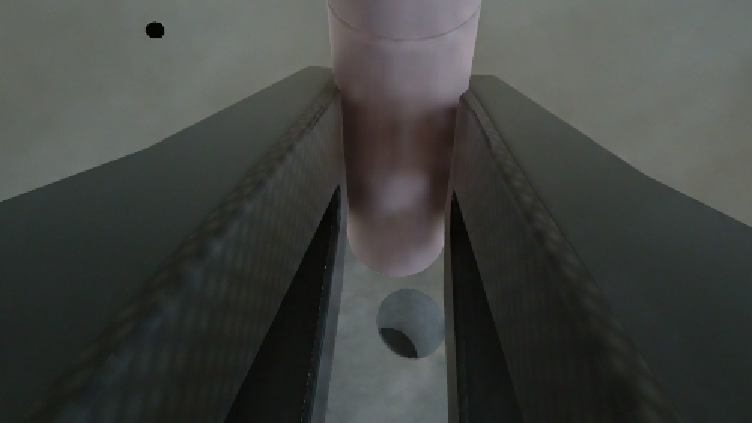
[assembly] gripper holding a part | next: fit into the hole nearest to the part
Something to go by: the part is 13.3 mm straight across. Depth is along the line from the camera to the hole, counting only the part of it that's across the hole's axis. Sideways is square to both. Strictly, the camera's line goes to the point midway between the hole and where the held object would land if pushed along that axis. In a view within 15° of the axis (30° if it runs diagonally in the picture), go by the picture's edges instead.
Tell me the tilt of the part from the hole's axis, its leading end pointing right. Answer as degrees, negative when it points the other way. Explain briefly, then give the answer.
Leading end at (396, 233)
30 mm back along its center line: (401, 82)
If it were straight, that would be at (461, 91)
The difference has a component of 55.8 px left
At about 9.94 px/mm, that's 55.8 / 9.94 = 5.6 mm
Its back end leans asin(5.6 / 30) = 11° that way, so its leading end points right
So: 11
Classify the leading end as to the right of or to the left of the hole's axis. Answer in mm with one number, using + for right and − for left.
-8.9
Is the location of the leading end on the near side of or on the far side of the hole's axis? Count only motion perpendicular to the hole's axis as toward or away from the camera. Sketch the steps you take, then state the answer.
Leading end at (396, 233), hole at (411, 322)
Gap along the axis ≈ 41.6 mm
Pushed straight in, it lands at (348, 338)
Its miss has a component of 47.0 px to the near side
Scale that way ≈ 5.04 px/mm
Offset = 47.0 / 5.04 = 9.3 mm
So: near side
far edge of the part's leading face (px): (417, 197)
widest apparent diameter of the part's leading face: 97 px
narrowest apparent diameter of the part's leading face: 86 px
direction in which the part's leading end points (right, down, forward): [-0.01, 0.65, 0.76]
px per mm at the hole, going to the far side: 4.8
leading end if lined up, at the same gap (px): (479, 217)
